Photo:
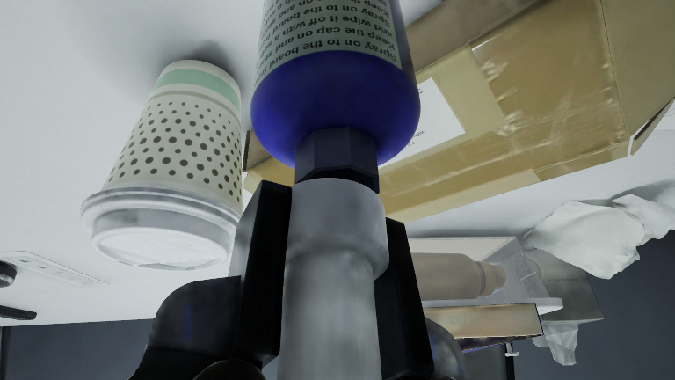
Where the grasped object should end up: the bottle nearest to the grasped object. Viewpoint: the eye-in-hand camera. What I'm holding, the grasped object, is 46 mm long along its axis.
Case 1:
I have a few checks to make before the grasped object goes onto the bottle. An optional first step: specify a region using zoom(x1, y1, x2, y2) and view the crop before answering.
zoom(180, 80, 480, 380)
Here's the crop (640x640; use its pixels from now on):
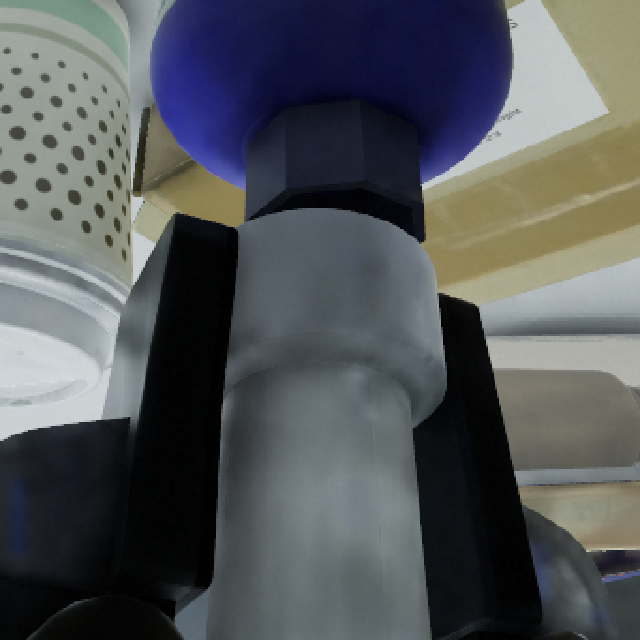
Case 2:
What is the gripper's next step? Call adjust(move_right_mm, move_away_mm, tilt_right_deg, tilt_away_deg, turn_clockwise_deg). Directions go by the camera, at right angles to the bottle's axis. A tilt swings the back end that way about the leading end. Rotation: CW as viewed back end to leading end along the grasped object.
adjust(3.0, 0.1, 0, 12, 0)
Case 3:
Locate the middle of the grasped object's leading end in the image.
(315, 287)
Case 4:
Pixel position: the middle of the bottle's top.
(338, 231)
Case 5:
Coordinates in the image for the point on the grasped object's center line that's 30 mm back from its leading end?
(319, 546)
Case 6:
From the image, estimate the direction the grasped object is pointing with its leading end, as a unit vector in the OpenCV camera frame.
[-0.03, -0.76, 0.65]
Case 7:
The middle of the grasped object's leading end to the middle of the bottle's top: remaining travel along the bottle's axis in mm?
7.6 mm
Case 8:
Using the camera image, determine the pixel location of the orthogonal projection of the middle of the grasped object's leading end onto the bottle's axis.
(340, 286)
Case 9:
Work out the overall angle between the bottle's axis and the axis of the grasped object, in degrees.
12°
